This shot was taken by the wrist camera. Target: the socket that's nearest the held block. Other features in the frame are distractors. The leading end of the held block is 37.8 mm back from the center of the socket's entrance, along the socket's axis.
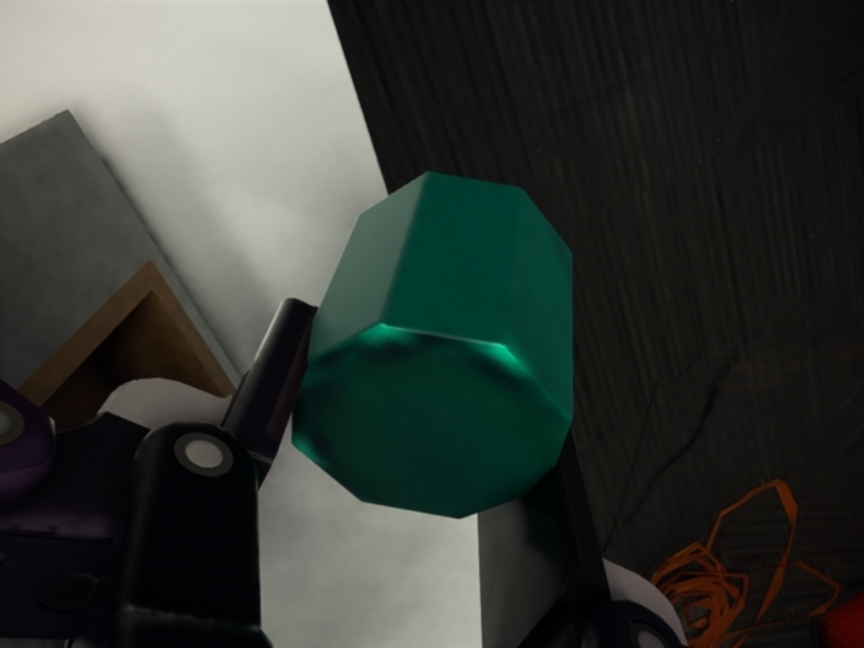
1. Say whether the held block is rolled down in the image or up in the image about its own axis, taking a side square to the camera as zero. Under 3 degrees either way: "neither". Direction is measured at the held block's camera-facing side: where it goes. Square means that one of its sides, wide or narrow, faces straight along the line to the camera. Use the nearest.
down

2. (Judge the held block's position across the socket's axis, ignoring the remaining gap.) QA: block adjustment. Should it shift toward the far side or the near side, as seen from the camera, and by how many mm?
Near side, 4.8 mm

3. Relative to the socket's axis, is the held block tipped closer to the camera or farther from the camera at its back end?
closer

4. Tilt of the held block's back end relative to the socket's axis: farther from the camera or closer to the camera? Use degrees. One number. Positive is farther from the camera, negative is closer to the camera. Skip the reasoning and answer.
-12

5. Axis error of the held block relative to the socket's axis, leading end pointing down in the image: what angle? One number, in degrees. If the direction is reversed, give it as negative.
9

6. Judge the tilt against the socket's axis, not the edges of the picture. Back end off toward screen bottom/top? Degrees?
Toward screen top, 9°

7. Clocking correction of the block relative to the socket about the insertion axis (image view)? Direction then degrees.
CW 7 deg

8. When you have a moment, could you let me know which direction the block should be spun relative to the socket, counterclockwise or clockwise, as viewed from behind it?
Clockwise
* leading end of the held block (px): (356, 383)
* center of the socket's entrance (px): (159, 433)
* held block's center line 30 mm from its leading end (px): (500, 312)
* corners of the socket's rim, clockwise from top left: (152, 287), (252, 440), (169, 601), (23, 424)
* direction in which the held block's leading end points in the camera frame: [-0.78, 0.40, 0.49]
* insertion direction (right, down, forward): [-0.91, 0.27, 0.31]
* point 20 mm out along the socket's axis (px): (252, 407)
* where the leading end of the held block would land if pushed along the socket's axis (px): (177, 432)
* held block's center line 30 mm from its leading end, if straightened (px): (523, 337)
